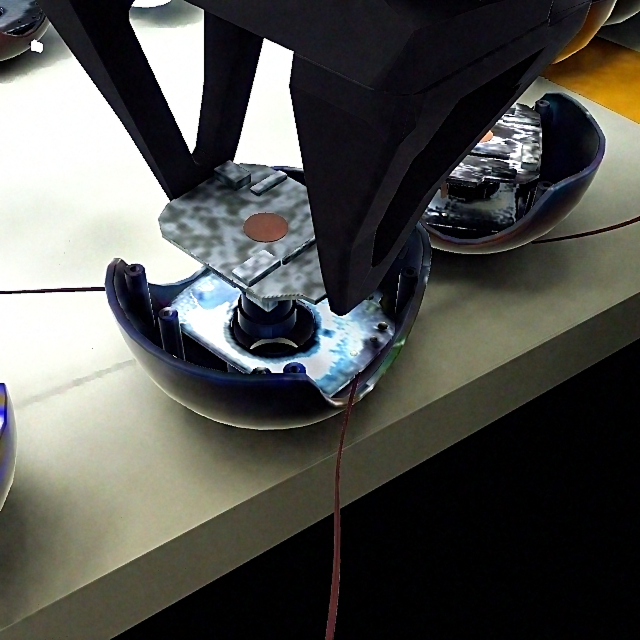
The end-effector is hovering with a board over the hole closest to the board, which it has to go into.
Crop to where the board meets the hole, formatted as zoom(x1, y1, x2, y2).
zoom(130, 170, 380, 420)
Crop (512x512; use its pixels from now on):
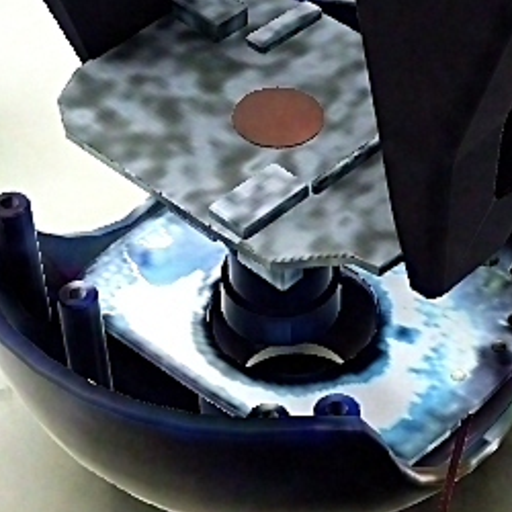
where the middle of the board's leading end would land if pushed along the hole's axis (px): (281, 322)
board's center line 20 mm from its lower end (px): (279, 198)
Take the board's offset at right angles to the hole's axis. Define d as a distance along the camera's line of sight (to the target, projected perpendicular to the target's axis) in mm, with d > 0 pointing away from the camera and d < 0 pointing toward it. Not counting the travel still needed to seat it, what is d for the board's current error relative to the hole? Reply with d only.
-2.0
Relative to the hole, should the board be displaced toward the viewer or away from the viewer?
Away from the viewer
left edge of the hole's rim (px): (206, 314)
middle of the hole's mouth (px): (293, 311)
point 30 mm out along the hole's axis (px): (288, 138)
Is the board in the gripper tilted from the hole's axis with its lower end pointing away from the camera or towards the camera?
away
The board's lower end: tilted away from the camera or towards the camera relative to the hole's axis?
away
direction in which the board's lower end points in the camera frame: [-0.04, 0.68, 0.74]
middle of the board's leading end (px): (281, 305)
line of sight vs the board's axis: 43 degrees
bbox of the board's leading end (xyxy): [222, 263, 339, 349]
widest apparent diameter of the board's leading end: 117 px
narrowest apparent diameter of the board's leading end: 86 px
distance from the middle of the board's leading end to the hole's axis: 2.6 mm
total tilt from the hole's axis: 4 degrees
